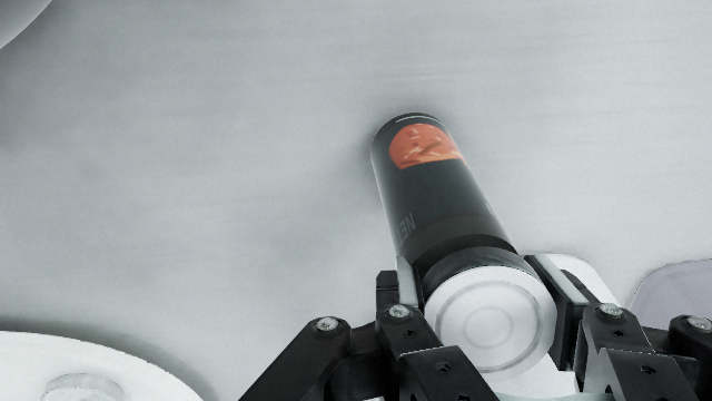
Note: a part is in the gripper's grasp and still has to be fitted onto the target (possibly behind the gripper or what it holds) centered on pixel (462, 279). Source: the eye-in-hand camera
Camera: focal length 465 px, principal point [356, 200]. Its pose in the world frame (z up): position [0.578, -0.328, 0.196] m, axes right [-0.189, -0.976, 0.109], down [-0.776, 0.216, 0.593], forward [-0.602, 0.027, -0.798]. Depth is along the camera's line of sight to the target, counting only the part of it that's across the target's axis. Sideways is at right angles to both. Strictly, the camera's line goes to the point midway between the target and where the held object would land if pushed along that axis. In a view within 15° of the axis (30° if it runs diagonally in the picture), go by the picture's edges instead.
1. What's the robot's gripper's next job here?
Tilt the part's tail end 18.1° away from the camera, pivoting on its leading end. Shift the part 1.7 mm left and 0.6 mm away from the camera. Then guide it straight on.
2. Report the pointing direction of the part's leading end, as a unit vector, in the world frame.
[-0.30, -0.07, -0.95]
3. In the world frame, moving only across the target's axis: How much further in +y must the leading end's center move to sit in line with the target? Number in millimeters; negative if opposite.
1.6
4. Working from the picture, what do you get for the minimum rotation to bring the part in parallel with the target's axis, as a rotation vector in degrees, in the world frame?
[4, -18, 0]
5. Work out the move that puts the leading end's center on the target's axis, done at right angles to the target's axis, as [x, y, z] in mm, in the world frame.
[-0.9, 1.6, 0.0]
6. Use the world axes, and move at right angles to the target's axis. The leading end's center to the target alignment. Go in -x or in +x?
-x
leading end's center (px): [478, 303]
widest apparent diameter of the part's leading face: 129 px
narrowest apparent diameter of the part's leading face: 108 px
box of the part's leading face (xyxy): [415, 246, 542, 356]
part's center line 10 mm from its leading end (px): [485, 322]
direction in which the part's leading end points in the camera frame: [0.02, -0.34, 0.94]
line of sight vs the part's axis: 34.8°
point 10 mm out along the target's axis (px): [471, 301]
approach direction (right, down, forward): [-0.11, -0.59, 0.80]
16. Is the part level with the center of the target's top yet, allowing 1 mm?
no
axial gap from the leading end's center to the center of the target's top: 12.1 mm
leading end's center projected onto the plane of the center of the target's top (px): [466, 276]
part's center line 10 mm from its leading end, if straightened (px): [489, 329]
